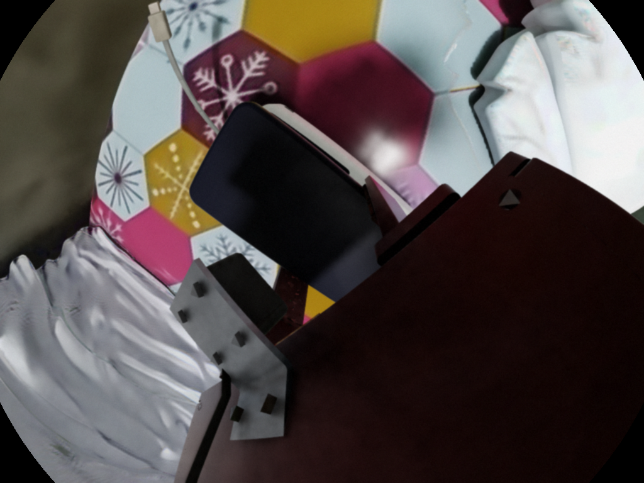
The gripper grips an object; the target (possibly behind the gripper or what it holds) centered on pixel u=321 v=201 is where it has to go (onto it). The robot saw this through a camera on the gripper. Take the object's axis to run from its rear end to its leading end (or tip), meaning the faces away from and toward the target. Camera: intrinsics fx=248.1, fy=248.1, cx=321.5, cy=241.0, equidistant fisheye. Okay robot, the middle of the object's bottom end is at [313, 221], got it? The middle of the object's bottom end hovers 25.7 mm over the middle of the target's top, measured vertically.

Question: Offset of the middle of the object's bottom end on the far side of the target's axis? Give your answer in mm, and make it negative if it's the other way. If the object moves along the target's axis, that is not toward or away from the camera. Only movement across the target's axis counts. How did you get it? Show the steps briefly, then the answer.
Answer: Leading end at [313, 221], target at [321, 201]
Gap along the axis ≈ 25.7 mm
Pushed straight on, it lands at [318, 205]
Its miss has a component of 4.1 px further from the camera
Scale that way ≈ 1.33 px/mm
Offset = 4.1 / 1.33 = 3.1 mm
So: 3.1
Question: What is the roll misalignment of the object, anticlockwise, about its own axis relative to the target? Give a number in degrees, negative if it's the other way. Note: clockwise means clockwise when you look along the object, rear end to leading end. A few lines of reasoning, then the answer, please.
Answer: Across its leading end, its midline runs from [214, 147] to [395, 285]
Matched to the target, that would run from [212, 151] to [398, 283]
So it's rolled about 2° clockwise
So: -2
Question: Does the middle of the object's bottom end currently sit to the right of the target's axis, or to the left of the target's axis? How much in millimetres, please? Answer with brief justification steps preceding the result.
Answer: Leading end at [313, 221], target at [321, 201]
Gap along the axis ≈ 25.7 mm
Pushed straight on, it lands at [318, 205]
Its miss has a component of 1.7 px to the left
Scale that way ≈ 1.46 px/mm
Offset = 1.7 / 1.46 = 1.2 mm
So: left, 1.2 mm
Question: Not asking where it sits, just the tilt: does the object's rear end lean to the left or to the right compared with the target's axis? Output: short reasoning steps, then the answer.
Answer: Leading end at [313, 221]
10 mm back along its center line: [311, 229]
If it were straight, that would be at [310, 229]
The difference has a component of 0.5 px to the right
At about 1.78 px/mm, that's 0.5 / 1.78 = 0.3 mm
Its rear end leans asin(0.3 / 10) = 2° that way, so its leading end points to the left
So: right
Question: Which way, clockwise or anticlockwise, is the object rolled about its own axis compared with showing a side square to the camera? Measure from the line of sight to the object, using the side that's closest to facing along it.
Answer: clockwise
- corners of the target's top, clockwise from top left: [264, 103], [422, 229], [364, 280], [219, 178]
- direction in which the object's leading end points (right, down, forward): [0.08, -0.51, 0.86]
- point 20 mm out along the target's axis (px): [317, 214]
